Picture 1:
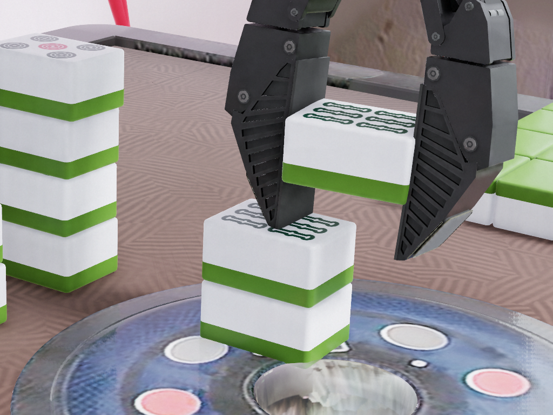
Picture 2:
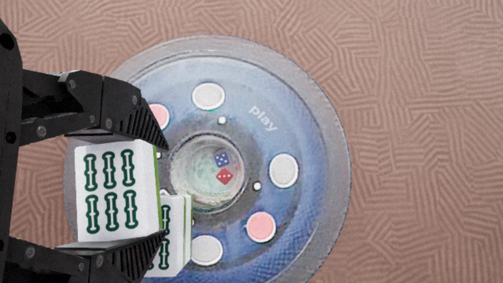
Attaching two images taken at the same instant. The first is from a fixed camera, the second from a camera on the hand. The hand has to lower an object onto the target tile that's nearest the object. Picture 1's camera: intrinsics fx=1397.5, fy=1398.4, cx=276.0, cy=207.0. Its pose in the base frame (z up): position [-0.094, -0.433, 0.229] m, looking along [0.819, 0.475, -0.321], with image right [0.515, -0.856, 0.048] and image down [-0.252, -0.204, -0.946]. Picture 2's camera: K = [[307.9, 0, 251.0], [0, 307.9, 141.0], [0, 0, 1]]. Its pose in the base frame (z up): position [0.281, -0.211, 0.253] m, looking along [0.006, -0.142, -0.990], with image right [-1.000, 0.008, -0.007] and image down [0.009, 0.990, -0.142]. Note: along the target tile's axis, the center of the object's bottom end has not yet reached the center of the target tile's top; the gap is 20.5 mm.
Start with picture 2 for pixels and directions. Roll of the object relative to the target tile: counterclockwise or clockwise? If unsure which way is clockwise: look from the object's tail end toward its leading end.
counterclockwise

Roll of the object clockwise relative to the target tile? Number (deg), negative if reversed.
-7

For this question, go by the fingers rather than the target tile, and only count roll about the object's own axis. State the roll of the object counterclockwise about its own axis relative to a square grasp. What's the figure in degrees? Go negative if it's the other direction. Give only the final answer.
7
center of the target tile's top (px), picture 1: [280, 220]
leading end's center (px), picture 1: [359, 181]
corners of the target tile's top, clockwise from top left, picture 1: [201, 219], [250, 196], [359, 222], [313, 247]
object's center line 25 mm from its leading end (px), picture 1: [364, 117]
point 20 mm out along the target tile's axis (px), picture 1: [283, 171]
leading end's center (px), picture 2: [129, 190]
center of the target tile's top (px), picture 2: [149, 236]
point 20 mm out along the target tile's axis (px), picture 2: [137, 242]
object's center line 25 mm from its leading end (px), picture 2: [110, 190]
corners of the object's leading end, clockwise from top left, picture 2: [96, 152], [156, 144], [163, 229], [101, 237]
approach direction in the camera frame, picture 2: [0.01, 0.14, 0.99]
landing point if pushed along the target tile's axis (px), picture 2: [142, 189]
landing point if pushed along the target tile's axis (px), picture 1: [355, 233]
